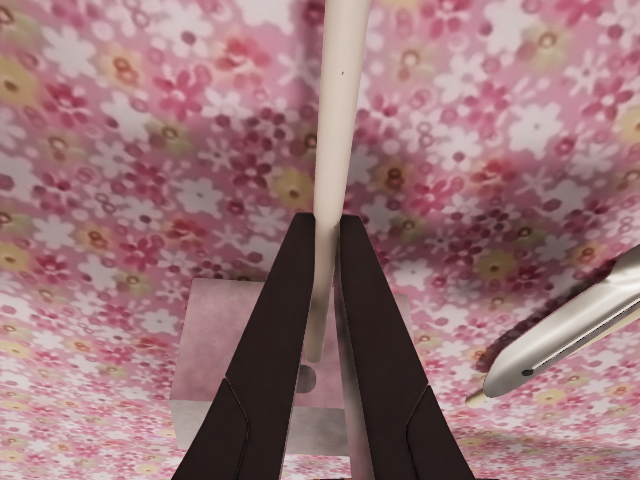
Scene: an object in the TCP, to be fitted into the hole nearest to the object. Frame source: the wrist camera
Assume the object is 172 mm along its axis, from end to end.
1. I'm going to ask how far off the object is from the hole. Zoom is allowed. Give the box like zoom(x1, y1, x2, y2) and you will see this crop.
zoom(230, 300, 380, 450)
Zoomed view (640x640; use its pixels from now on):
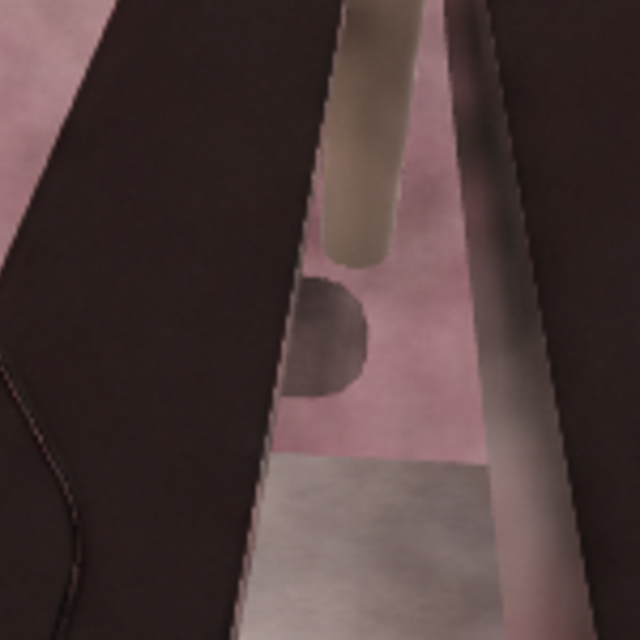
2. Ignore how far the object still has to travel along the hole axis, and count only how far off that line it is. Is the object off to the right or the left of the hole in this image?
The right
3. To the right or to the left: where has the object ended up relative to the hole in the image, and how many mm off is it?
To the right, 2.3 mm
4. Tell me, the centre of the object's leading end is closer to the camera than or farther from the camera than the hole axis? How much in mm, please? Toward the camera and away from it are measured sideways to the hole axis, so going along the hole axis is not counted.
2.9 mm closer
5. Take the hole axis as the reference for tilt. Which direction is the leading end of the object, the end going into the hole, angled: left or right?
right
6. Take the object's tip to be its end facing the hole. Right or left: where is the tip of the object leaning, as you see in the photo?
right
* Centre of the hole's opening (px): [301, 335]
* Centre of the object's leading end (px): [356, 242]
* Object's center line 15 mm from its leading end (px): [369, 106]
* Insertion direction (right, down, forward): [-0.11, 0.66, 0.74]
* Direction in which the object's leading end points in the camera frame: [-0.06, 0.67, 0.74]
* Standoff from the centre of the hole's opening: 18.3 mm
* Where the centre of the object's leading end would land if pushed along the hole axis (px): [327, 381]
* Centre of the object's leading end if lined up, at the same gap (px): [327, 194]
